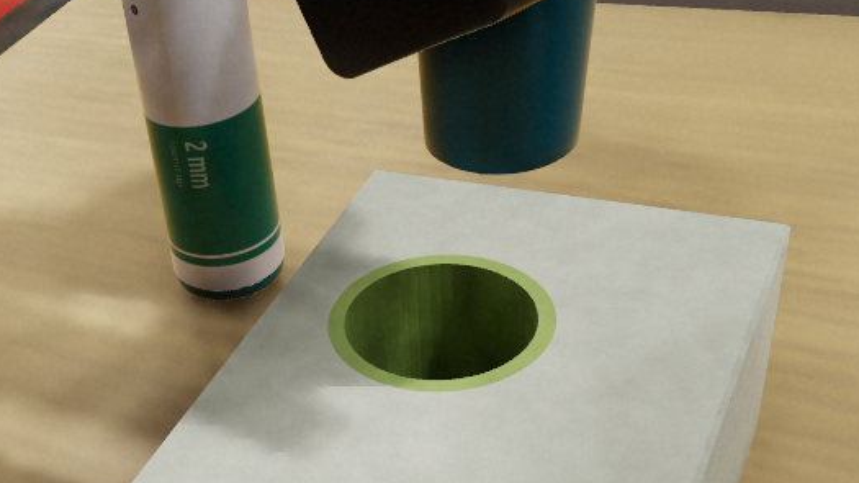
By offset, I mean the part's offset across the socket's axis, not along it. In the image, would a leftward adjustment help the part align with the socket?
Yes
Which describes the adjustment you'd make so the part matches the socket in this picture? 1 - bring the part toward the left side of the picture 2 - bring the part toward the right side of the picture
1
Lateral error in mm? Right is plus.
6.4 mm
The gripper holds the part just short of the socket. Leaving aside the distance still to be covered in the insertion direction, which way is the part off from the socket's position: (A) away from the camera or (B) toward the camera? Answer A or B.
B
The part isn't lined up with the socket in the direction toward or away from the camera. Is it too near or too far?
Too near
